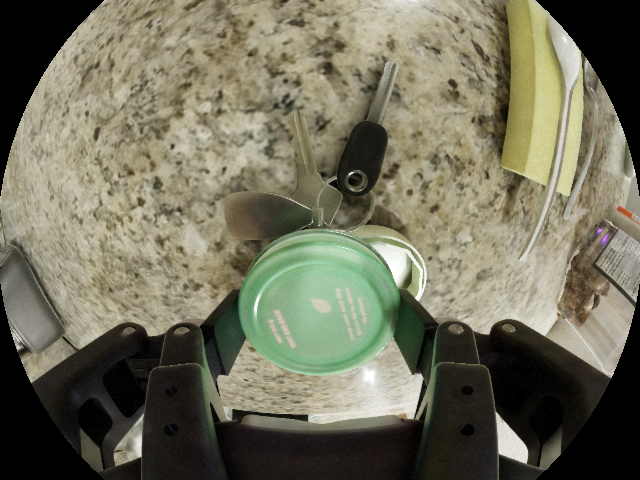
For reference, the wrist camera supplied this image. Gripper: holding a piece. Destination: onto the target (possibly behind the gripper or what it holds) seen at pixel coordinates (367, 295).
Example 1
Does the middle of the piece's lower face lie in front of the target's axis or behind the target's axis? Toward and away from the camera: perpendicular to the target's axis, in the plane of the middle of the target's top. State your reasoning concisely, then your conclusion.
Leading end at [319, 305], target at [367, 295]
Gap along the axis ≈ 8.4 mm
Pushed straight on, it lands at [318, 293]
Its miss has a component of 11.7 px toward the viewer
Scale that way ≈ 1.45 px/mm
Offset = 11.7 / 1.45 = 8.1 mm
Answer: in front

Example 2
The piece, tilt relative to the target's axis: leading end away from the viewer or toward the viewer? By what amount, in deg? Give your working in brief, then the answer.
Leading end at [319, 305]
10 mm back along its center line: [319, 317]
If it were straight, that would be at [320, 320]
The difference has a component of 3.3 px toward the viewer
At about 1.56 px/mm, that's 3.3 / 1.56 = 2.1 mm
Its tail end leans asin(2.1 / 10) = 12° that way, so its leading end points away from the viewer
Answer: away, 12°

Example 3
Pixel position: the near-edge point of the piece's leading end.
[300, 229]

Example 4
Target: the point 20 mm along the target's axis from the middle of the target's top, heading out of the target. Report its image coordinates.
[376, 324]

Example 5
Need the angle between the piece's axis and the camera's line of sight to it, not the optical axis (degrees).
32°
